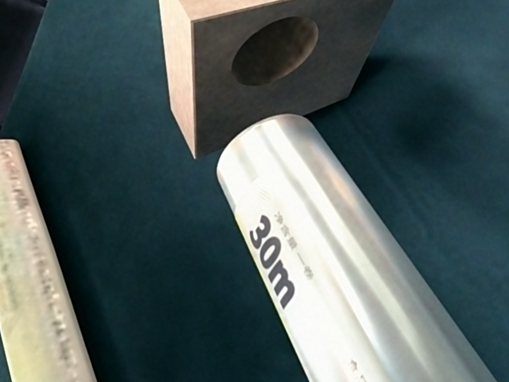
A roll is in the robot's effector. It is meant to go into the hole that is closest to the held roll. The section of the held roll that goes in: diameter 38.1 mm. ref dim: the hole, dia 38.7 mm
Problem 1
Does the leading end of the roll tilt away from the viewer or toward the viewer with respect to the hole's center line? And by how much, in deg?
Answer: 11° away
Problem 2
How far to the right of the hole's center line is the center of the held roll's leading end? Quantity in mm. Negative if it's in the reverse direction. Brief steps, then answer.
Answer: Leading end at [265, 149], hole at [276, 53]
Gap along the axis ≈ 32.0 mm
Pushed straight in, it lands at [227, 83]
Its miss has a component of 57.6 px to the left
Scale that way ≈ 2.55 px/mm
Offset = 57.6 / 2.55 = 22.6 mm
Final answer: -22.6
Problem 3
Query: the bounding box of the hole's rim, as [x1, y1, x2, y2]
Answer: [231, 16, 318, 85]
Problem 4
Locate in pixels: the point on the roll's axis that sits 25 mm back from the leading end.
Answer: [298, 206]
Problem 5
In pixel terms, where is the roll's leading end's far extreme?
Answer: [281, 169]
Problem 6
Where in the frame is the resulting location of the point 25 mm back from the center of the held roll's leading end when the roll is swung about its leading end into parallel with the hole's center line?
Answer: [300, 210]
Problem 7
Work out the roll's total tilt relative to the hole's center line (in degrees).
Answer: 11
